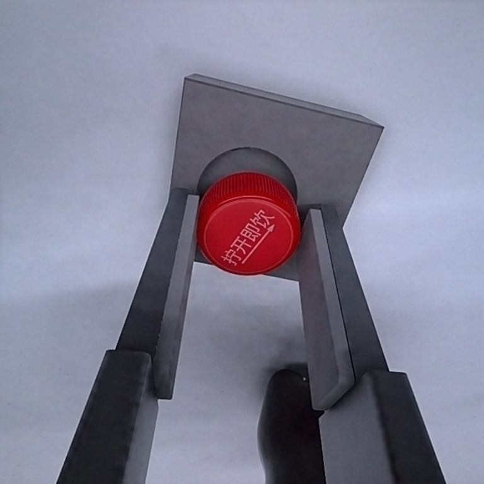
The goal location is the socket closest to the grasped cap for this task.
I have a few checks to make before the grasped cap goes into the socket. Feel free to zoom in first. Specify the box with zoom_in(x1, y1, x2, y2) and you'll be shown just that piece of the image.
zoom_in(160, 110, 400, 350)
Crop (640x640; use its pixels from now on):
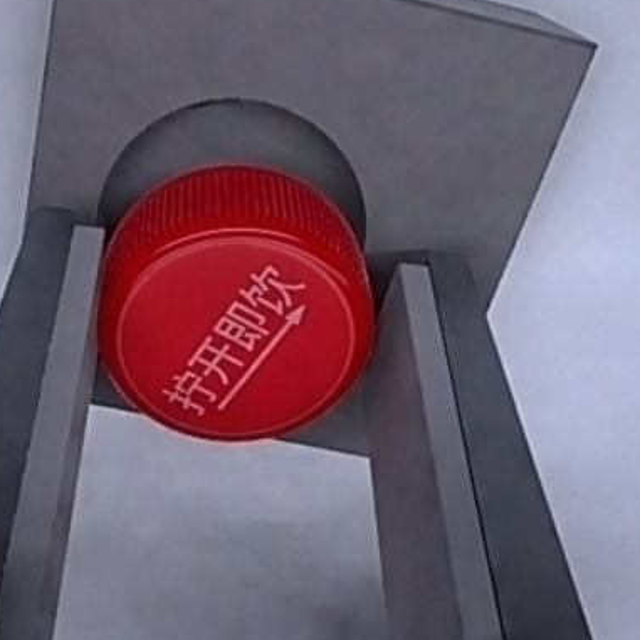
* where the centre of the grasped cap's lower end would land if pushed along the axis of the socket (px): x=232, y=269
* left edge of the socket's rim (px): x=96, y=238
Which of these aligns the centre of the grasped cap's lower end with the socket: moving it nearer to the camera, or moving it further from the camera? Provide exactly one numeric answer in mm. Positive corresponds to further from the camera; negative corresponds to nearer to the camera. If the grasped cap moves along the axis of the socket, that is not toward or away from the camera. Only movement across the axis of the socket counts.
-4.4
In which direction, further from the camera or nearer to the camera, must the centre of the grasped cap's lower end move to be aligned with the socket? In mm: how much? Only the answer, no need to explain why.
nearer, 4.4 mm
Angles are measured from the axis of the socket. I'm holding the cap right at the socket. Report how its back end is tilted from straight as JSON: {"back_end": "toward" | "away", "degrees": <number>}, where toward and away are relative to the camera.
{"back_end": "away", "degrees": 7}
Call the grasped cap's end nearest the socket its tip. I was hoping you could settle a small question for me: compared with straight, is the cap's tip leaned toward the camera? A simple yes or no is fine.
Yes
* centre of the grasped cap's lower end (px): x=232, y=282
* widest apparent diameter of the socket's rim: 270 px
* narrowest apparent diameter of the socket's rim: 253 px
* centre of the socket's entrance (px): x=231, y=234
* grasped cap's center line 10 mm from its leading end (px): x=234, y=331
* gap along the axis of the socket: 3.9 mm
